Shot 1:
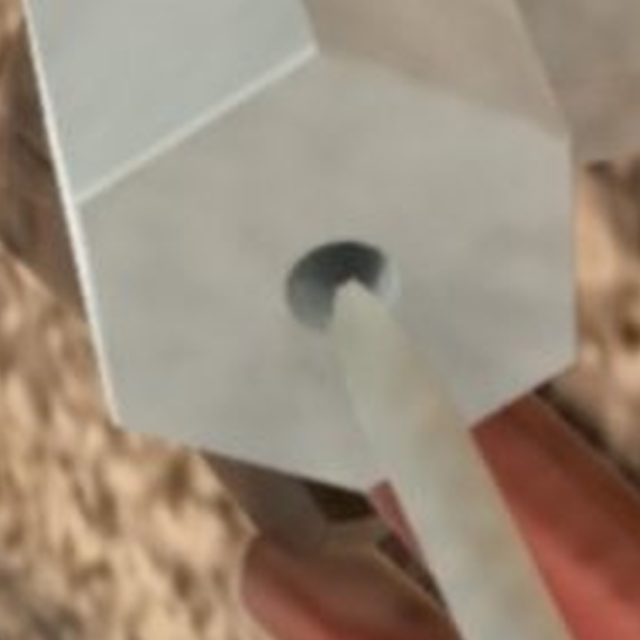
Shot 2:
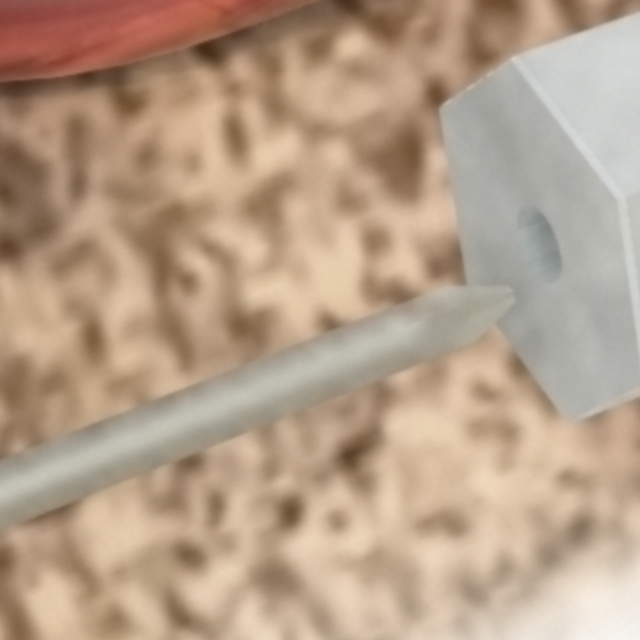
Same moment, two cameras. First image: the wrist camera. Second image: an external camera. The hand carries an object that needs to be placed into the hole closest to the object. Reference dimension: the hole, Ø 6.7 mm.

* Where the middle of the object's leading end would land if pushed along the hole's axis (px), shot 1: (332, 237)
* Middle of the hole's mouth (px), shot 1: (342, 288)
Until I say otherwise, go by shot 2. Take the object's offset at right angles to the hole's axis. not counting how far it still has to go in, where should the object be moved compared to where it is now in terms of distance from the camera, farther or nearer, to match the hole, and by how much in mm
farther, 2.2 mm
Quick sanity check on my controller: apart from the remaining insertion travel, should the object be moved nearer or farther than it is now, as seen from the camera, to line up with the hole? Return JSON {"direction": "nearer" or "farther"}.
{"direction": "farther"}
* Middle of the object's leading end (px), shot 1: (348, 287)
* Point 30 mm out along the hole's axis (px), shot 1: (453, 637)
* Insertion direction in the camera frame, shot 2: [0.82, -0.32, 0.48]
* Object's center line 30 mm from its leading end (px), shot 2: (165, 431)
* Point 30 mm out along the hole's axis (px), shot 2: (207, 367)
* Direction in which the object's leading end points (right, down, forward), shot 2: [0.86, -0.35, 0.37]
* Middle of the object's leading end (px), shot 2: (512, 293)
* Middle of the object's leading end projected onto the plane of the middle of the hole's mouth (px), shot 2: (563, 274)
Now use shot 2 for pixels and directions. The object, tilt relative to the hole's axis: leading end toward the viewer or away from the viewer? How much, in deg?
Toward, 6.6 degrees
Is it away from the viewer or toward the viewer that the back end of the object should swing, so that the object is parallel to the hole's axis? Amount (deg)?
Toward, 6.6 degrees
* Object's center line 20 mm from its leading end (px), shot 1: (463, 526)
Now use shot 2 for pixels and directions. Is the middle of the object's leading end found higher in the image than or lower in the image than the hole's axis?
Lower
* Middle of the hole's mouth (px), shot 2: (539, 244)
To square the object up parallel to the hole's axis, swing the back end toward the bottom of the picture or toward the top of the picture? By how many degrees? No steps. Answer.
Up, 1.0 degrees
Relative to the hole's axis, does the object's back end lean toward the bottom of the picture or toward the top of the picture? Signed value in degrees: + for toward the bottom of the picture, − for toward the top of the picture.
1.0
